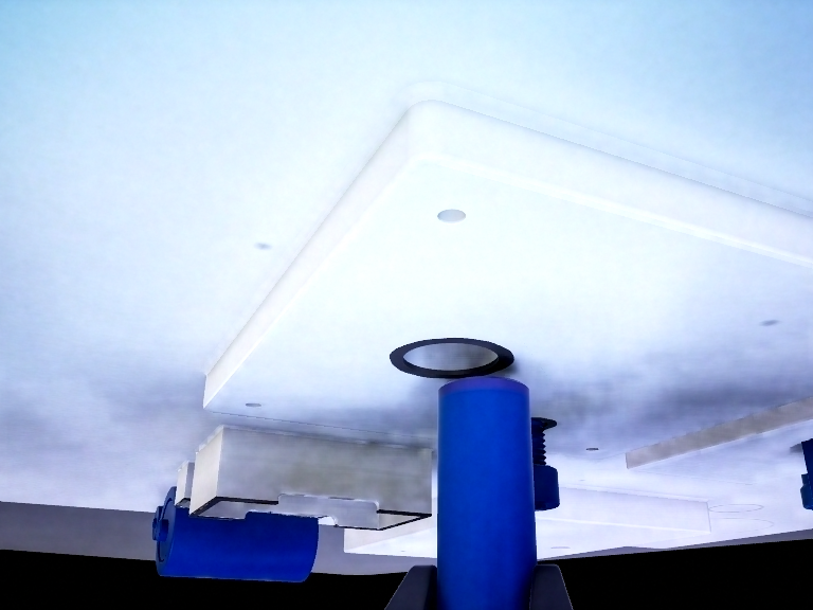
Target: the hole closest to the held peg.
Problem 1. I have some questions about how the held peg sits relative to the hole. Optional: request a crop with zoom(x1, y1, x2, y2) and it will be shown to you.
zoom(270, 150, 730, 610)
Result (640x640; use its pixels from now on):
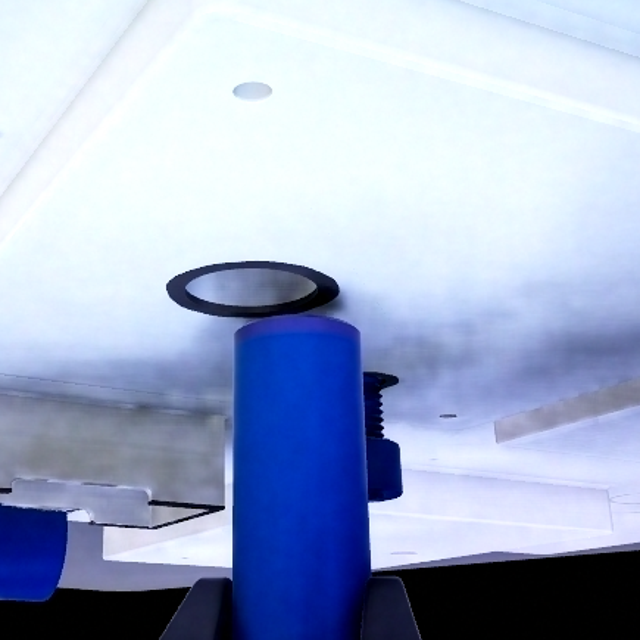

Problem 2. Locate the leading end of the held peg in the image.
(296, 332)

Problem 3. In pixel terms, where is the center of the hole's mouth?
(250, 291)

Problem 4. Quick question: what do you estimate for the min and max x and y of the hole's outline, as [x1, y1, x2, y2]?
[184, 268, 317, 312]

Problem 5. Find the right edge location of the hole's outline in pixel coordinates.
(318, 290)

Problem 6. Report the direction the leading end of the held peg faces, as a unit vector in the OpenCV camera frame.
[0.01, -0.92, 0.40]

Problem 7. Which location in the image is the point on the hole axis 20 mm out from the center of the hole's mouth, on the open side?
(252, 448)

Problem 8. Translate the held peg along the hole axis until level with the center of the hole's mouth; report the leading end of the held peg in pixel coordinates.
(295, 291)

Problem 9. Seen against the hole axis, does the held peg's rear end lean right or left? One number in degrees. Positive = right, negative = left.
0

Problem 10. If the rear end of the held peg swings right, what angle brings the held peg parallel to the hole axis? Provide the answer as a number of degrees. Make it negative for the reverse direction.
0
